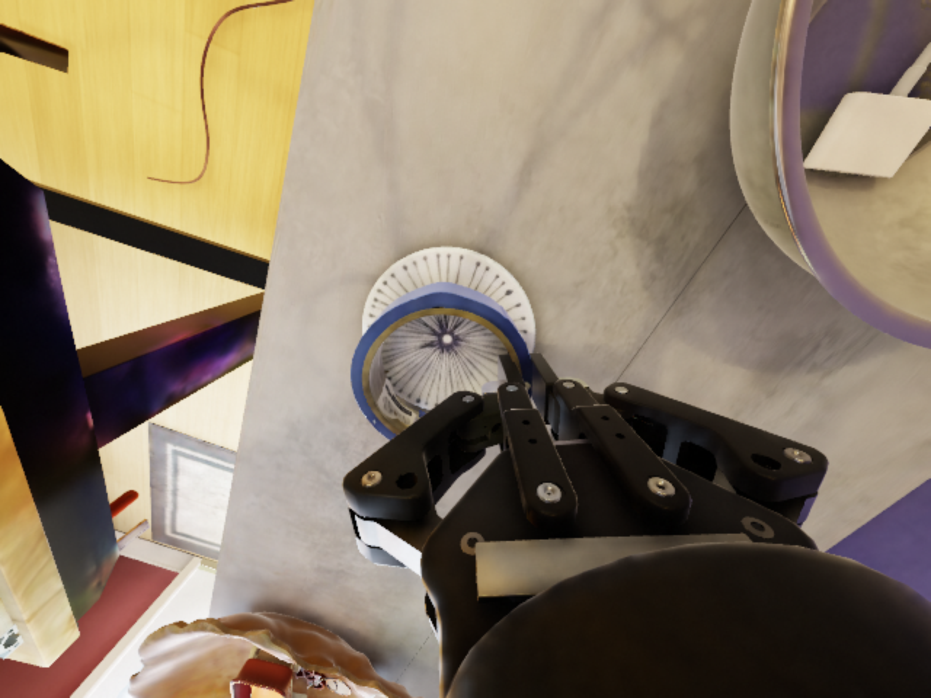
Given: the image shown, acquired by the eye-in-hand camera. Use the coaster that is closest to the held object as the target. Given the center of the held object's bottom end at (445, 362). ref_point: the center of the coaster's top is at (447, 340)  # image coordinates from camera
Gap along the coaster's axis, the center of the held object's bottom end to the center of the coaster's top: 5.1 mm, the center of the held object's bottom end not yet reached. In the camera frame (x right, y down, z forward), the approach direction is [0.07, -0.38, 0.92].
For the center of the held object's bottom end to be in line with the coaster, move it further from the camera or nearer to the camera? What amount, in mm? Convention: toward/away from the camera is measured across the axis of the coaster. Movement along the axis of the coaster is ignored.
nearer, 12 mm
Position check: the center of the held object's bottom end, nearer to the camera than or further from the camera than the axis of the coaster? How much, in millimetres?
further, 12 mm
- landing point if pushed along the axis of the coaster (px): (446, 359)
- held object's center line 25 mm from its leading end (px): (443, 383)
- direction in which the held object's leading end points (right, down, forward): [-0.03, -0.39, 0.92]
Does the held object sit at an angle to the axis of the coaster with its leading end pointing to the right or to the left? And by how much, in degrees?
left, 6 degrees
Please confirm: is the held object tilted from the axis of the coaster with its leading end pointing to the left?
yes
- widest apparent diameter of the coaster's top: 176 px
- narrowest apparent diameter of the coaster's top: 163 px
